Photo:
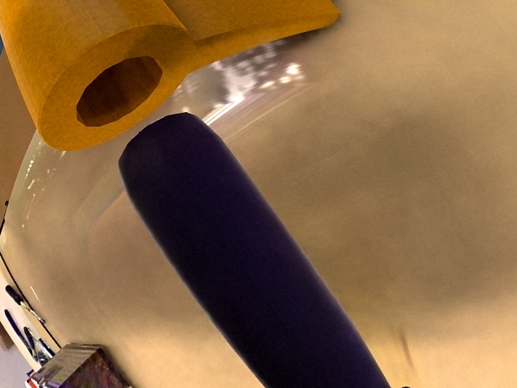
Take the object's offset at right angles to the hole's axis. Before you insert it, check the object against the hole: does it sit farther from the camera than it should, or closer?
Closer
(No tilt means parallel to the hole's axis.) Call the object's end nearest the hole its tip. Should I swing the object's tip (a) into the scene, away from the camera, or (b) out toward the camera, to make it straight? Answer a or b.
b
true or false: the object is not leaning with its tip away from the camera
false
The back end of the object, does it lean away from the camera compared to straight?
No
